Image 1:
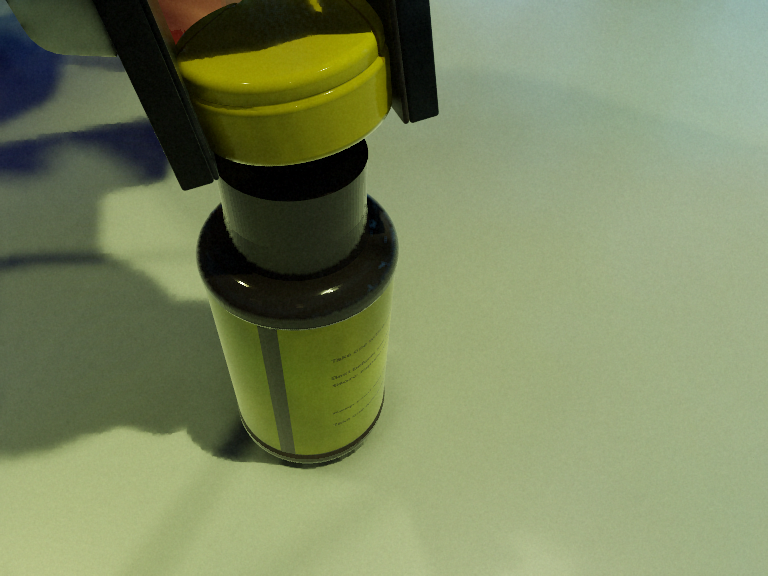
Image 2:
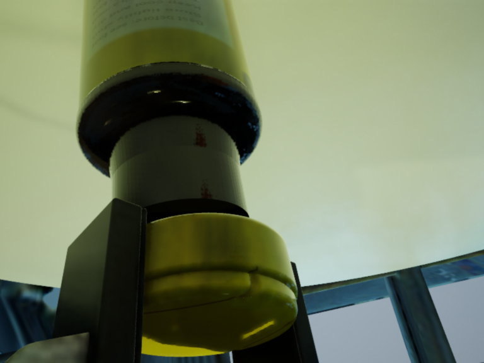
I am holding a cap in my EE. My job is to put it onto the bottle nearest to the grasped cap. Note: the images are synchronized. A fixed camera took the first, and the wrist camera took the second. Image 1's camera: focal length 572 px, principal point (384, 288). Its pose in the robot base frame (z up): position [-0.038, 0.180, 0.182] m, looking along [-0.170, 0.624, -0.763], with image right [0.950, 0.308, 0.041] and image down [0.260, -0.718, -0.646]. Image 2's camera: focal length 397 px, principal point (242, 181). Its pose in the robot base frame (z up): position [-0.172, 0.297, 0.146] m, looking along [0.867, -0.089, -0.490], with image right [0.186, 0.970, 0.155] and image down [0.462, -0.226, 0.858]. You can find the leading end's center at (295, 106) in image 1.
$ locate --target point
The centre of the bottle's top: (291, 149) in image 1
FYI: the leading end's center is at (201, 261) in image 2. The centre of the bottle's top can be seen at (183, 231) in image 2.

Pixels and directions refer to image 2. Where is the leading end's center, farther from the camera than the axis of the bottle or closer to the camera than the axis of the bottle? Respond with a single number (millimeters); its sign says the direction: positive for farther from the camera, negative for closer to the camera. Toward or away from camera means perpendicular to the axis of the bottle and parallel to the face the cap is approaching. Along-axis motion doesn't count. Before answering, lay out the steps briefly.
Image 2: leading end at (201, 261), bottle at (183, 231)
Image 1: leading end at (295, 106), bottle at (291, 149)
Let g be the gap along the axis, d the offset away from image 2's camera, and s the offset to the right in image 2
s ≈ 3.5 mm
In image 2 it looks 7.3 mm out along the axis: 0.92 g + 0.4 d - 0.01 s = 7.3
In image 1 it looks 8.5 mm out along the axis: 0.81 g - 0.4 d + 0.43 s = 8.5
Solving: g = 8.3 mm, d = -0.7 mm
So: -0.7
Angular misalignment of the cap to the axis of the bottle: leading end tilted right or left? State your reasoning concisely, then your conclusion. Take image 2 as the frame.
Leading end at (201, 261)
10 mm back along its center line: (203, 303)
If it were straight, that would be at (205, 304)
The difference has a component of 2.7 px left
At about 4.62 px/mm, that's 2.7 / 4.62 = 0.6 mm
Its back end leans asin(0.6 / 10) = 3° that way, so its leading end points right
So: right
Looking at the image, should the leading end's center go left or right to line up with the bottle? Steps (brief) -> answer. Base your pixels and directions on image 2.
Leading end at (201, 261), bottle at (183, 231)
Gap along the axis ≈ 8.3 mm
Pushed straight on, it lands at (197, 228)
Its miss has a component of 14.6 px right
Scale that way ≈ 4.17 px/mm
Offset = 14.6 / 4.17 = 3.5 mm
So: left
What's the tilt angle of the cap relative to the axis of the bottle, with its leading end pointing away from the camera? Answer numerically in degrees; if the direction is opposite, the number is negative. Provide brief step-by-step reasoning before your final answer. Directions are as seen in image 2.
If it were straight, the cap would be seen about 71° from end-on
It's seen about 63° from end-on
Its back end leans 71 - 63 = 8° closer to the camera, so its leading end points farther from the camera
So: +8
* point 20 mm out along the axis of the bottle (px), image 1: (282, 60)
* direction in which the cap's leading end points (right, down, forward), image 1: [0.11, 0.66, 0.74]
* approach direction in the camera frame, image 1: [-0.04, 0.65, 0.76]
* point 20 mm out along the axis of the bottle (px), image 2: (190, 315)
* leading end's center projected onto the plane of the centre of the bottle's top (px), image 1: (298, 140)
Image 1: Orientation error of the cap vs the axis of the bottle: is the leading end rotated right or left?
right
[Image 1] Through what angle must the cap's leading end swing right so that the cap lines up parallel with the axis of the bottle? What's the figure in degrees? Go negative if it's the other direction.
-8
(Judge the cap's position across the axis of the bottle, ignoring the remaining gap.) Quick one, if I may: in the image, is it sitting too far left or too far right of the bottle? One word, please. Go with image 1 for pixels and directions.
right
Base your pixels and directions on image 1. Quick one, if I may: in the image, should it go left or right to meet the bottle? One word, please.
left
